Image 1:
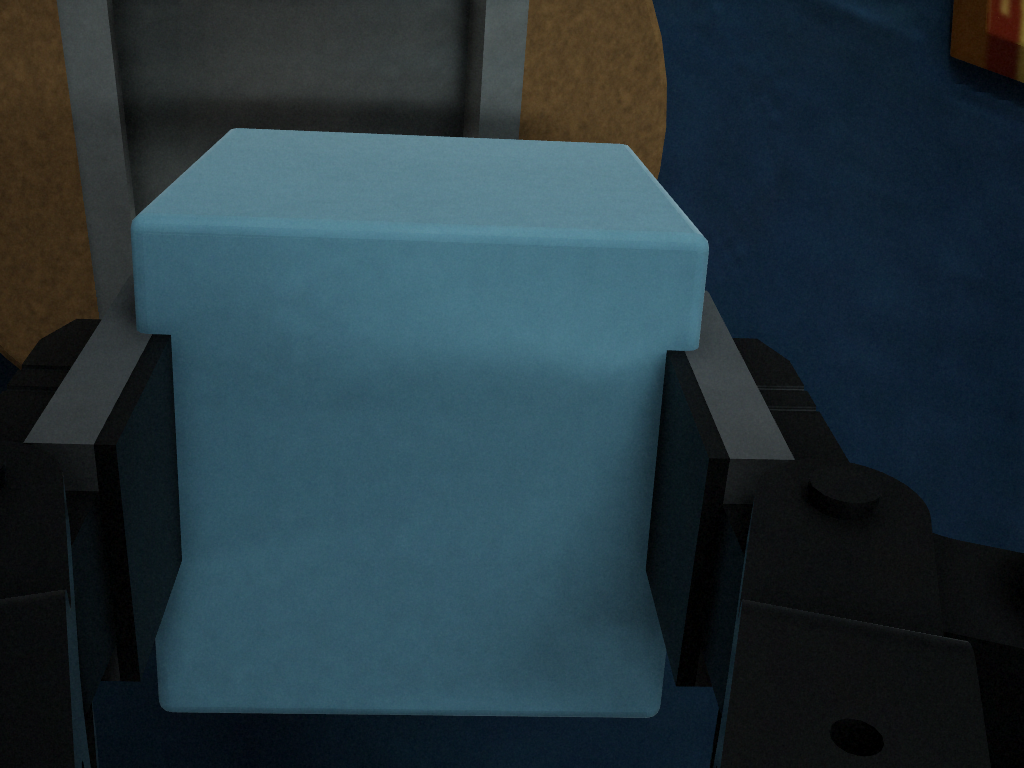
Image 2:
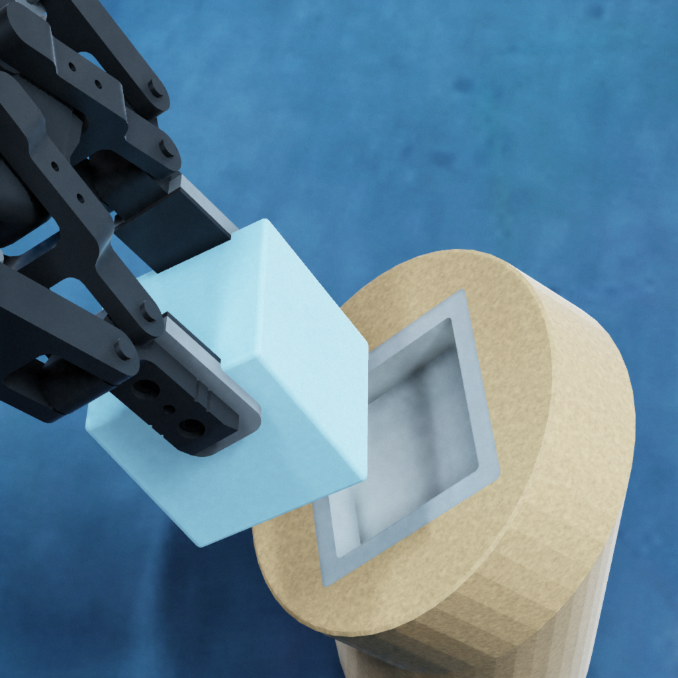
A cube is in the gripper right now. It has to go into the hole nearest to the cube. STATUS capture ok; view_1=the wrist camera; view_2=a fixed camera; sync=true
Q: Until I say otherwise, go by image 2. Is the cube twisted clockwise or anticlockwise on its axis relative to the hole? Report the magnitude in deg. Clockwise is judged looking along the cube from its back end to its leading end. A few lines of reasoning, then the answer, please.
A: Across its leading end, its midline runs from (204, 479) to (369, 409)
Matched to the hole, that would run from (204, 480) to (369, 409)
So it's rolled about 1° clockwise
Answer: clockwise, 1°
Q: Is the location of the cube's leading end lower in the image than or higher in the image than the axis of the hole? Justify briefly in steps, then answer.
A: Leading end at (285, 445), hole at (394, 436)
Gap along the axis ≈ 33.2 mm
Pushed straight in, it lands at (374, 490)
Its miss has a component of 56.6 px toward the bottom of the picture
Scale that way ≈ 3.76 px/mm
Offset = 56.6 / 3.76 = 15.1 mm
Answer: lower
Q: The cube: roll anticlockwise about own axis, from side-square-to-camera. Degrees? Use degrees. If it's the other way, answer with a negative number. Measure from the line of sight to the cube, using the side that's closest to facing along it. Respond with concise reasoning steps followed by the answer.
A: Across its leading end, its midline runs from (204, 479) to (369, 409)
Square to the camera, that would run from (212, 509) to (359, 380)
So it's rolled about 30° clockwise
Answer: -30
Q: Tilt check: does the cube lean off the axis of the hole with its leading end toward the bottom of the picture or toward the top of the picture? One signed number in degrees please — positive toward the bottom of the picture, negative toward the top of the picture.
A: +17
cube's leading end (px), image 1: (426, 327)
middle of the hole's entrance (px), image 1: (307, 160)
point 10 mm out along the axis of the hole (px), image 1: (313, 189)
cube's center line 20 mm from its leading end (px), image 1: (423, 380)
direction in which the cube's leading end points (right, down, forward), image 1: [-0.05, -0.35, 0.94]
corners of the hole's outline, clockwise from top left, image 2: (316, 408), (450, 315), (479, 468), (337, 559)
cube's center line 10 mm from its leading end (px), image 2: (264, 421)
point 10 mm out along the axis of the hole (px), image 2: (368, 423)
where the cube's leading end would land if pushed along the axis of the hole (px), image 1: (389, 215)
